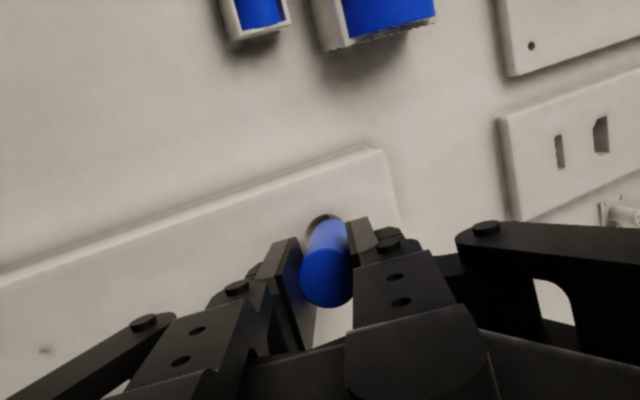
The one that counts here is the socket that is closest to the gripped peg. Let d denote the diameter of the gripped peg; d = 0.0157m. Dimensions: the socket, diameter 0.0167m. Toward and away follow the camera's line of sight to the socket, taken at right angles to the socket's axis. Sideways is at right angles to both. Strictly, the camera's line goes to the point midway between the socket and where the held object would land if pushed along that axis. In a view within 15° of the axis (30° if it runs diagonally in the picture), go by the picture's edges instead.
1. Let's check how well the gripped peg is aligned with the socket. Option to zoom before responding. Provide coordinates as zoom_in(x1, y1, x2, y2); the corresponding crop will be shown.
zoom_in(250, 130, 520, 400)
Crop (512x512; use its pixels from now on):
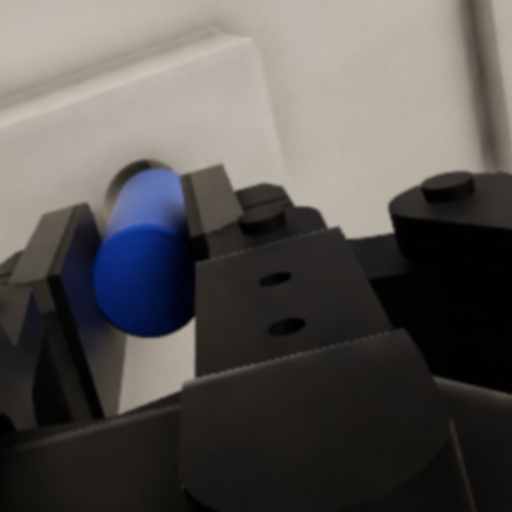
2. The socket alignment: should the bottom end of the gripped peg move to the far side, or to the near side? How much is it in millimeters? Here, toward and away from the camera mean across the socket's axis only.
far side, 0.3 mm
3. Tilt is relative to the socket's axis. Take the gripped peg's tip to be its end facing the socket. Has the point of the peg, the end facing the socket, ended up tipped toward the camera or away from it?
Away from it
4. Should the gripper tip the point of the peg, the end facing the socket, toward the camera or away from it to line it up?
Toward the camera
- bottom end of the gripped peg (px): [157, 210]
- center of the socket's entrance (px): [144, 203]
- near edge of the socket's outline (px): [110, 183]
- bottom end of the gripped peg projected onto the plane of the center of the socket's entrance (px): [143, 202]
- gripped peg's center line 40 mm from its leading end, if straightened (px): [273, 275]
